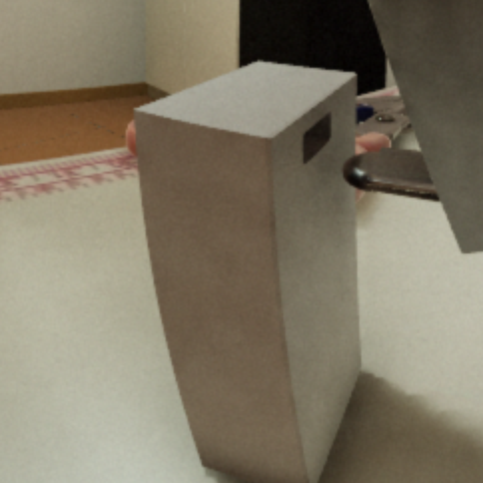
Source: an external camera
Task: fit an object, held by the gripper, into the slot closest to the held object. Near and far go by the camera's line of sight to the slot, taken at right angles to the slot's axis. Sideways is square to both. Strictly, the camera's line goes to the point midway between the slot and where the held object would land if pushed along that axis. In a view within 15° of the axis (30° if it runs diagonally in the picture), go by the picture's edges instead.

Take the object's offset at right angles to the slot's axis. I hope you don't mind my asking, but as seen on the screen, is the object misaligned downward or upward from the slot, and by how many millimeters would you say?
Downward, 3.4 mm
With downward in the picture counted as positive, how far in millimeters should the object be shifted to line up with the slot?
-3.4 mm
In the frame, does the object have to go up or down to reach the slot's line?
It has to go up in the frame.
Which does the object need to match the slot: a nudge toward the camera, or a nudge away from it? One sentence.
It needs a nudge toward the camera.
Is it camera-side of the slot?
No.
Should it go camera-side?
Yes.
